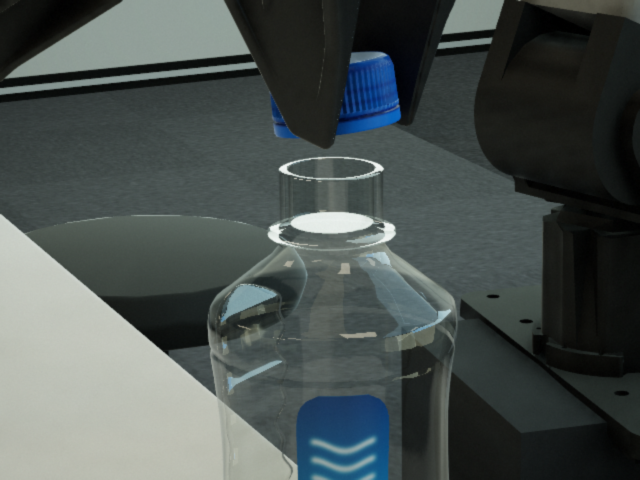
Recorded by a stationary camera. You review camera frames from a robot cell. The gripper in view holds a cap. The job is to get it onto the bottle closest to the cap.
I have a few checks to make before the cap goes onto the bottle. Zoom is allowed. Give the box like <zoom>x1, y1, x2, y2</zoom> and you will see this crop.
<zoom>260, 30, 460, 230</zoom>
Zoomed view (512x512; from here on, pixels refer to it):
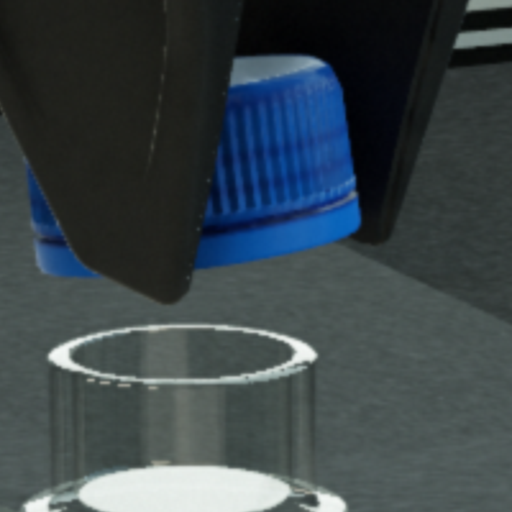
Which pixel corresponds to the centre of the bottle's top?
(181, 353)
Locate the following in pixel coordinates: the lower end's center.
(199, 246)
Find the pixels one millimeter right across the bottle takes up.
10.1
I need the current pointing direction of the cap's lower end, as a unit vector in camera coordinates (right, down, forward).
[0.13, 0.97, 0.19]
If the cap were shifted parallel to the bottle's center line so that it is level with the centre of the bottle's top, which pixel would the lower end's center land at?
(200, 355)
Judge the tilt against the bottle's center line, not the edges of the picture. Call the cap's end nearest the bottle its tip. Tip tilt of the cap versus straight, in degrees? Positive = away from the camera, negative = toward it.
-4°
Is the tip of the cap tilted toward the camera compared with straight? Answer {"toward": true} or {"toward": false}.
{"toward": true}
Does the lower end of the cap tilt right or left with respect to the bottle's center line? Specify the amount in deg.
Right, 7°
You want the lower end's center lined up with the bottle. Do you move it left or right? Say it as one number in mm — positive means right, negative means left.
-1.8
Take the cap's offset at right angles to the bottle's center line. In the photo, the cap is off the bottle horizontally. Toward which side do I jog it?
The left side
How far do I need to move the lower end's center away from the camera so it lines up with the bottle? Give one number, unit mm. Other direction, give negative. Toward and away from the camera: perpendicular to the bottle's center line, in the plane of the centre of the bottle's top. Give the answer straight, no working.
1.2
